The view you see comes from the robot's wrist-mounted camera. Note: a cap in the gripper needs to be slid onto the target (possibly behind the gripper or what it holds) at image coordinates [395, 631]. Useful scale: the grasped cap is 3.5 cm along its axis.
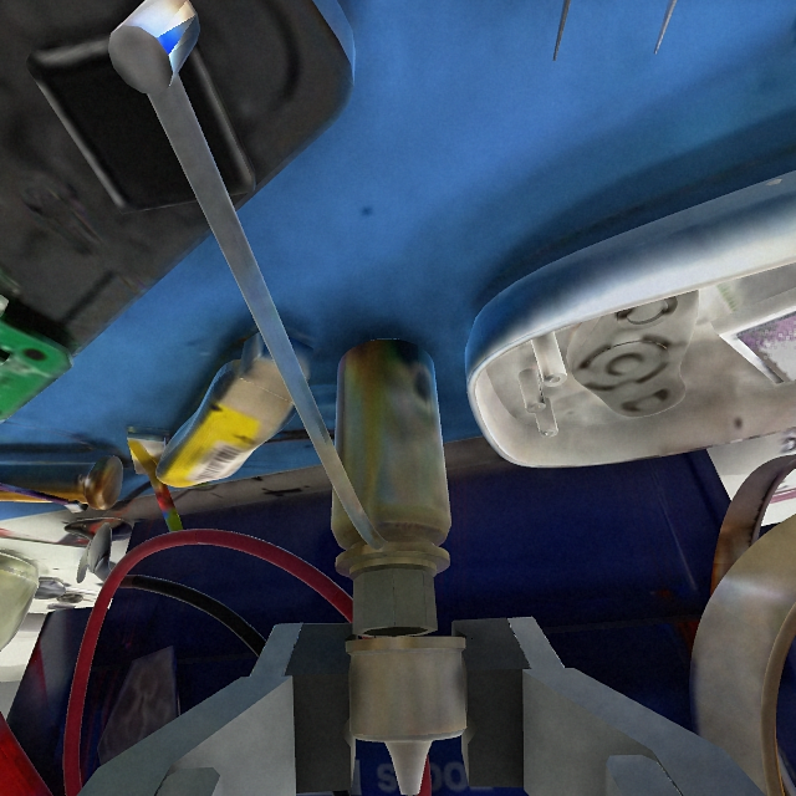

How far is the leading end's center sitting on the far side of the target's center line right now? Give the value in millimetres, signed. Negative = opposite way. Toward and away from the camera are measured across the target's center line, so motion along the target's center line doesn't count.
2
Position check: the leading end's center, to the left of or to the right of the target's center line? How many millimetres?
Right, 2 mm
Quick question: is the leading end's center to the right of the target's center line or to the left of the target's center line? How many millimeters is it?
Right, 2 mm
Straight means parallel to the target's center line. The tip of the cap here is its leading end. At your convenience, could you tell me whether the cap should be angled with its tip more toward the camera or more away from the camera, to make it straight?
Away
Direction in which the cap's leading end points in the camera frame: [-0.03, -0.86, 0.52]
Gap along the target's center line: 1 mm
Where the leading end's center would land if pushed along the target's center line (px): (404,633)
